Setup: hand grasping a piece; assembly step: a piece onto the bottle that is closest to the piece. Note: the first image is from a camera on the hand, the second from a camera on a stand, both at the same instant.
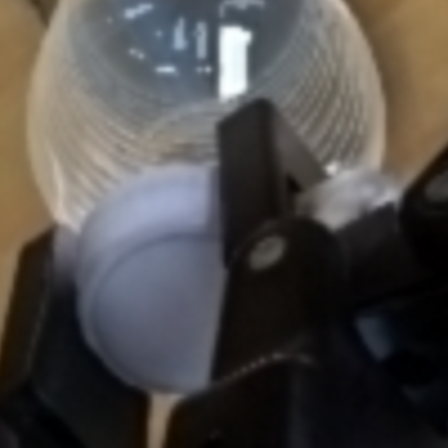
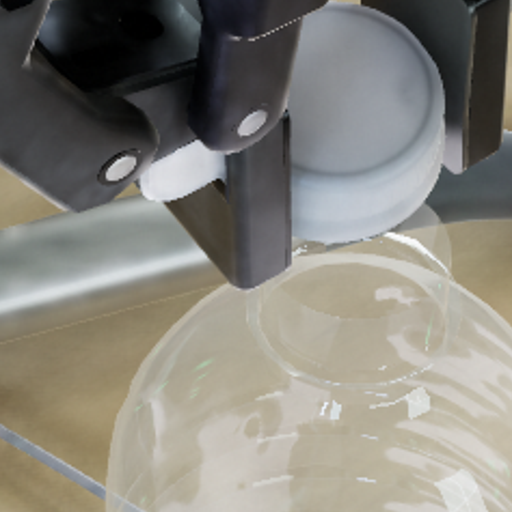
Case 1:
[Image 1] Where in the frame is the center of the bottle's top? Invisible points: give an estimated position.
[212, 192]
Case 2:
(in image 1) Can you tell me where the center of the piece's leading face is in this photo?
[186, 259]
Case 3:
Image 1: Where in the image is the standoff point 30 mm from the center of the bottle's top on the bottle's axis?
[220, 268]
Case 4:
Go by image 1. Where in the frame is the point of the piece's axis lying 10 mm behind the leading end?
[189, 306]
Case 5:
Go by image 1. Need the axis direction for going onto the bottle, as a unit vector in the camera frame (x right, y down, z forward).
[0.01, -0.29, 0.96]
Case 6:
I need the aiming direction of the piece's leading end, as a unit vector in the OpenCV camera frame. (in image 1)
[-0.01, -0.50, 0.86]
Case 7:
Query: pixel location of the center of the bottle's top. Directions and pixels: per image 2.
[353, 299]
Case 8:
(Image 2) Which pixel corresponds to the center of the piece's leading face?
[327, 142]
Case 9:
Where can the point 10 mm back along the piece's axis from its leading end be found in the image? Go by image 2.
[332, 101]
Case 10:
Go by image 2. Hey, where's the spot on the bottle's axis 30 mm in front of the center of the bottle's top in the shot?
[362, 137]
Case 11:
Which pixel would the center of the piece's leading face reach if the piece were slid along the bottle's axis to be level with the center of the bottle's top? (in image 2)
[320, 295]
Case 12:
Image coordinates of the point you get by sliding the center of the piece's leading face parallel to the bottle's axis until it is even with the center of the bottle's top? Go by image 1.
[183, 188]
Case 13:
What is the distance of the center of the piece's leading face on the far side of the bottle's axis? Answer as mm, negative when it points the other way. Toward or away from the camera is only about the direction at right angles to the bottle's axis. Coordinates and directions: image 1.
-0.9
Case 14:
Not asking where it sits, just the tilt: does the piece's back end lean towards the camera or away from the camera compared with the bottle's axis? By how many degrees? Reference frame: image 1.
away, 14°
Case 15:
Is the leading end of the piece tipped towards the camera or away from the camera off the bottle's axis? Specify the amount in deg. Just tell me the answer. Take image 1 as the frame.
towards, 14°
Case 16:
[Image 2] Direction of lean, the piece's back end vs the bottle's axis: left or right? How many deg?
right, 2°
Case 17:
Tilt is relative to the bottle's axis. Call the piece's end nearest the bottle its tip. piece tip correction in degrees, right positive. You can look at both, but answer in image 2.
2
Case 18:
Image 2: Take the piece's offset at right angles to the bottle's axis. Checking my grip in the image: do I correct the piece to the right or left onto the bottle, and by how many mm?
Right, 4.2 mm
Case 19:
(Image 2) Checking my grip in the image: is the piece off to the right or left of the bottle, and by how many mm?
Left, 4.2 mm
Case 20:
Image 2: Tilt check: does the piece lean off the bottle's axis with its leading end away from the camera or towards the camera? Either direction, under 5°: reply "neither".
away
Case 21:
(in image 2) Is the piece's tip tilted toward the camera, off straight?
No.
